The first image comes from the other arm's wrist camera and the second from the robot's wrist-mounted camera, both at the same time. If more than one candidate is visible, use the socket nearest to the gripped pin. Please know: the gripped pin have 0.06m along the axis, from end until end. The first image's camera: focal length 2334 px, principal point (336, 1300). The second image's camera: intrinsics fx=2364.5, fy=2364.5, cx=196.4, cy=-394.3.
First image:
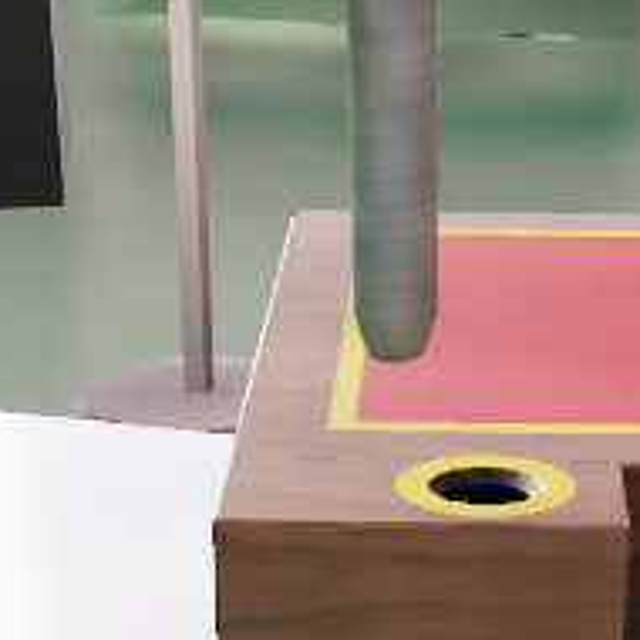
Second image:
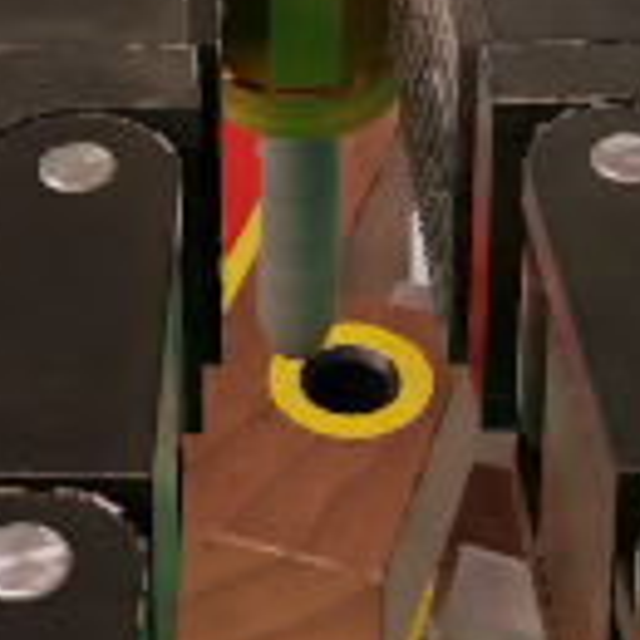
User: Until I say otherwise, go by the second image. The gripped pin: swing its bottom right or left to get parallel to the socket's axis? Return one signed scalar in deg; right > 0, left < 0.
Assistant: 1

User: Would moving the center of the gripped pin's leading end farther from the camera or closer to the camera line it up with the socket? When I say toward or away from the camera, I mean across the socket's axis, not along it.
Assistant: Farther

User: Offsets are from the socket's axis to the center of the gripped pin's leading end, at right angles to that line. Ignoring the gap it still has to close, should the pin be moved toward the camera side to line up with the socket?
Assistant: No

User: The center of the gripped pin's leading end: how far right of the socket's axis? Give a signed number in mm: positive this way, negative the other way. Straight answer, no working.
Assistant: -4.1

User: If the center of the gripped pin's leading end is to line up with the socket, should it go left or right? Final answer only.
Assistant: Right

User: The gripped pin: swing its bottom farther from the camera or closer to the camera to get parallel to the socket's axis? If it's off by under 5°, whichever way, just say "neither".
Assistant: neither

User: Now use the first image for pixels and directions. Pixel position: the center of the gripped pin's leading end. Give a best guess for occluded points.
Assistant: (396, 356)

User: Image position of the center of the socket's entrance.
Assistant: (485, 485)

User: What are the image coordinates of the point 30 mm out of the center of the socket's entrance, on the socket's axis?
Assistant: (501, 11)

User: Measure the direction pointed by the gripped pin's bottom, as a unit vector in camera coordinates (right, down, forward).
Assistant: [0.03, 0.78, 0.62]

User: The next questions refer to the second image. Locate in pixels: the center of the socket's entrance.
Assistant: (350, 378)

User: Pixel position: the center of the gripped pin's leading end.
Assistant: (297, 344)

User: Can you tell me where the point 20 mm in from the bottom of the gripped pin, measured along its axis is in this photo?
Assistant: (300, 129)

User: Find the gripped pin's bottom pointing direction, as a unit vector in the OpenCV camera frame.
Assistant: [0.01, 0.91, 0.42]

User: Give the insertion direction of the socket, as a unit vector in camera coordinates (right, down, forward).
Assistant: [0.02, 0.92, 0.39]

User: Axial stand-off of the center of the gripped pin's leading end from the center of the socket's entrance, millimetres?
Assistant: 8.1 mm

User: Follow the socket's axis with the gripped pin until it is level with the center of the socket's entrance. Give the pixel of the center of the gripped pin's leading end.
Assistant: (298, 428)

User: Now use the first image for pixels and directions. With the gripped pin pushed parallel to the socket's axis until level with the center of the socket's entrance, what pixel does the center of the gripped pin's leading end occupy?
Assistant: (395, 473)

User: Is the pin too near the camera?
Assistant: No

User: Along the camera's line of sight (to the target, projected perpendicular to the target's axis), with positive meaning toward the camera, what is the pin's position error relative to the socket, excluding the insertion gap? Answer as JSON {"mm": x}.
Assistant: {"mm": -2.4}

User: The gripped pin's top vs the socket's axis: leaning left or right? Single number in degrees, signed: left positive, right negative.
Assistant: 1
